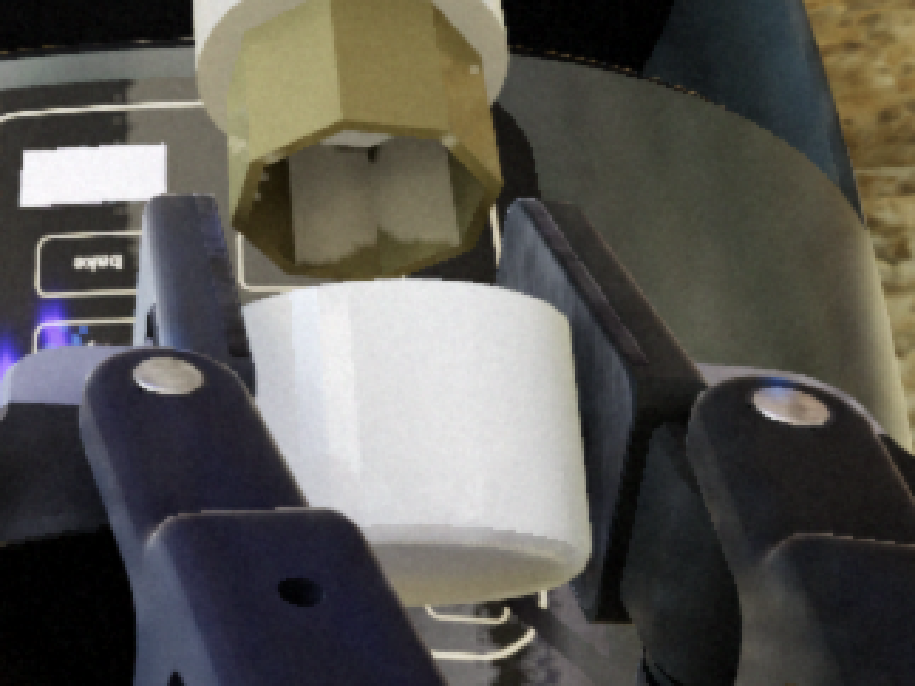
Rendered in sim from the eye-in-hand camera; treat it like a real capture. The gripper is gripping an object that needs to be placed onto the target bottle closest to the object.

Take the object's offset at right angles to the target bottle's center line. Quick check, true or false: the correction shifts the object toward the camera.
False
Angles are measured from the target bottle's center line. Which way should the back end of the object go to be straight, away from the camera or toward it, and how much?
Toward the camera, 15 degrees.
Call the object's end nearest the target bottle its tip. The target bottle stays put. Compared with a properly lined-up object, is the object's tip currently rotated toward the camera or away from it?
The tip is rotated 15° toward the camera.
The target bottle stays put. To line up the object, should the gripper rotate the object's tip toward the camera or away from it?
Rotate the tip 15° away from the camera.
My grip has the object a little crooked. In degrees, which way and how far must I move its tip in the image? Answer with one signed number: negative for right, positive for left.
2°
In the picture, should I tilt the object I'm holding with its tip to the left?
Yes
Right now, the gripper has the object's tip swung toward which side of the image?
Right
